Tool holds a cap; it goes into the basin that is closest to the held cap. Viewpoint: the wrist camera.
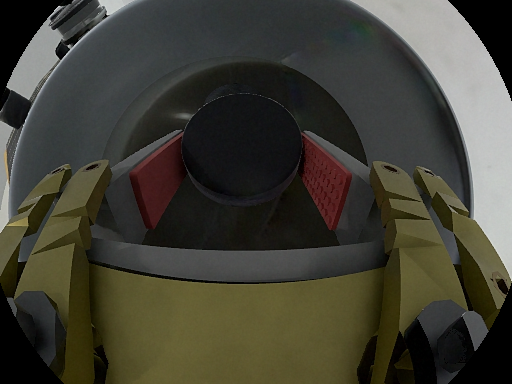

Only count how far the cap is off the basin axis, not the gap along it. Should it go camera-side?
No.
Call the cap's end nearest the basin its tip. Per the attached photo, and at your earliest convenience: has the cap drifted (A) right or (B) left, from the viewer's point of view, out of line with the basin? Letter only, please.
A
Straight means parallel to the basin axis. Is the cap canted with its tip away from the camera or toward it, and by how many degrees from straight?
Tip toward the camera, 8°
